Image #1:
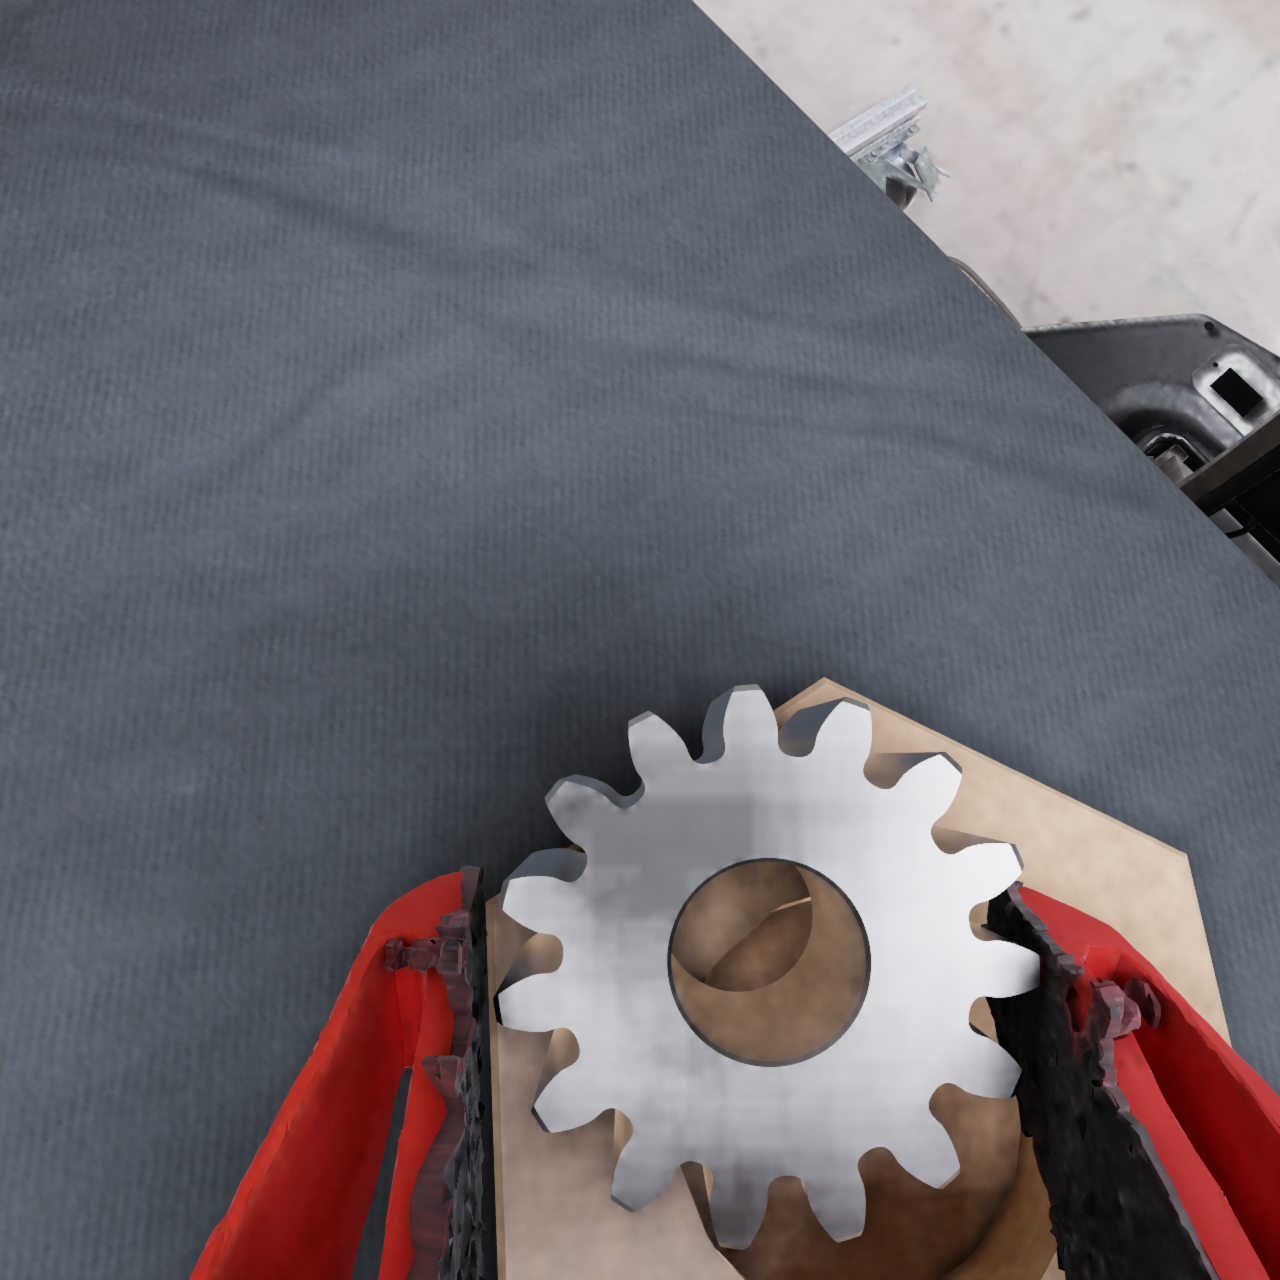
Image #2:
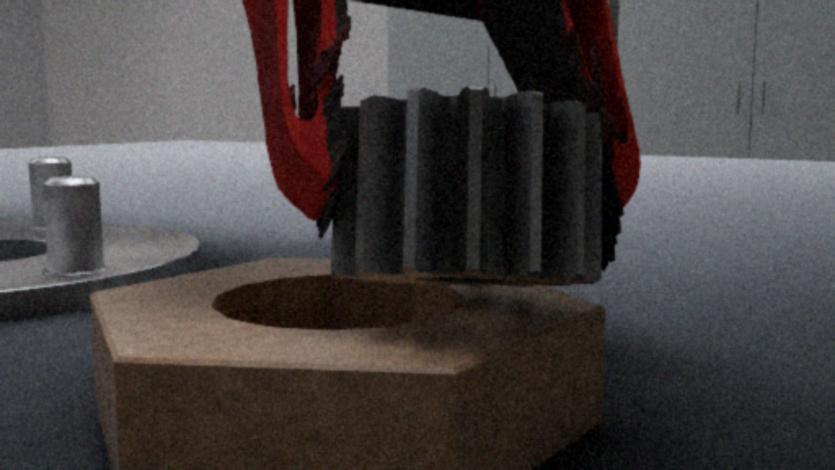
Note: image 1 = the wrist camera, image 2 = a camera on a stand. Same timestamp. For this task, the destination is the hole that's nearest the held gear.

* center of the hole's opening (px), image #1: (884, 1103)
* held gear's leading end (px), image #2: (464, 280)
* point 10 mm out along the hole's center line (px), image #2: (339, 240)
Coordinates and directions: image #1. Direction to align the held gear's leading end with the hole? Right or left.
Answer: right
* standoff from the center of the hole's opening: 5.5 mm
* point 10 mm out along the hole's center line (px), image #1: (919, 1111)
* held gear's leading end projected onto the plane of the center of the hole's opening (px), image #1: (726, 918)
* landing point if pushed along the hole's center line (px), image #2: (463, 314)
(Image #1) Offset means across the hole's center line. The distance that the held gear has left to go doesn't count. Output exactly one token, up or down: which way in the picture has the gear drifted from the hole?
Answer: up
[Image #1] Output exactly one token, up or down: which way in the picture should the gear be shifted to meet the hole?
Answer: down
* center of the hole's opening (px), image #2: (339, 298)
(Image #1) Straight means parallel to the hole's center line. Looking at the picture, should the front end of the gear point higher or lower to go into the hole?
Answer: lower
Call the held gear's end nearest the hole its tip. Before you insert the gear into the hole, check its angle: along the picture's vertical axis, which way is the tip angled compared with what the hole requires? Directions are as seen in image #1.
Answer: Up
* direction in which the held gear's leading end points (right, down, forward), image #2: [-0.02, 0.99, -0.10]
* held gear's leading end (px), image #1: (736, 913)
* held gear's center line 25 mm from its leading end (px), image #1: (767, 959)
